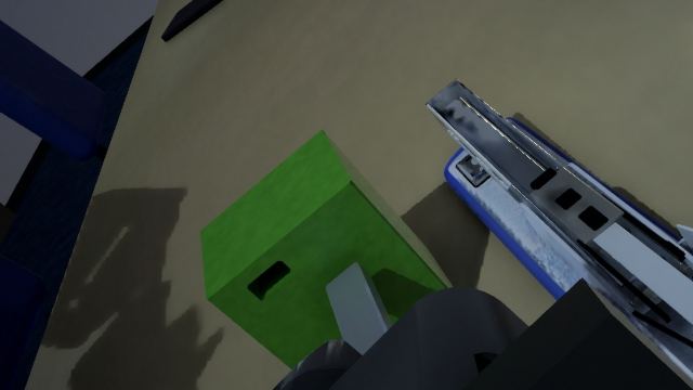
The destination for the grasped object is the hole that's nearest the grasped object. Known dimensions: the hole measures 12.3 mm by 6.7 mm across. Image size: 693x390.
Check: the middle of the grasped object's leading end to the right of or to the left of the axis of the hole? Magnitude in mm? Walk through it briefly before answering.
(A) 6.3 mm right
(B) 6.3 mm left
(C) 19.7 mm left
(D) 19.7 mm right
Leading end at (346, 280), hole at (270, 280)
Gap along the axis ≈ 4.7 mm
Pushed straight in, it lands at (343, 271)
Its miss has a component of 71.5 px to the right
Scale that way ≈ 3.63 px/mm
Offset = 71.5 / 3.63 = 19.7 mm
So: D

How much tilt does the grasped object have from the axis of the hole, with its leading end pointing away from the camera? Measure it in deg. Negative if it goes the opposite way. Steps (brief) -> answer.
Leading end at (346, 280)
20 mm back along its center line: (364, 324)
If it were straight, that would be at (365, 323)
The difference has a component of 0.4 px further from the camera
At about 3.18 px/mm, that's 0.4 / 3.18 = 0.1 mm
Its tail end leans asin(0.1 / 20) = 0° that way
So: 0

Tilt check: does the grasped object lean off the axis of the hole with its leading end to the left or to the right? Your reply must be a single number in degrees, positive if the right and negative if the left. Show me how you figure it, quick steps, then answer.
Leading end at (346, 280)
20 mm back along its center line: (364, 324)
If it were straight, that would be at (365, 323)
The difference has a component of 1.2 px to the left
At about 4.02 px/mm, that's 1.2 / 4.02 = 0.3 mm
Its tail end leans asin(0.3 / 20) = 1° that way, so its leading end points to the right
So: 1

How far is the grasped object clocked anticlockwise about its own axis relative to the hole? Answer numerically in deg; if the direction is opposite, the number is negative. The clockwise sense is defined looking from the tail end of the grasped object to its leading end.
1

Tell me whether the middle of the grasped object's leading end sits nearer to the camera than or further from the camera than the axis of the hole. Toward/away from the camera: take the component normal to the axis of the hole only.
further

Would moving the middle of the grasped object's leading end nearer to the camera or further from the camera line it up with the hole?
nearer

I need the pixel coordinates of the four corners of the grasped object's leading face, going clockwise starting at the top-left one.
(324, 287), (356, 260), (369, 273), (337, 299)

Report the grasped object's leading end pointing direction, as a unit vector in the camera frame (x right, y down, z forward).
[-0.22, -0.44, 0.87]

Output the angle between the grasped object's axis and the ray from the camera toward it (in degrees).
36 deg

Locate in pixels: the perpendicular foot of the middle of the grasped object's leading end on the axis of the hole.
(272, 289)
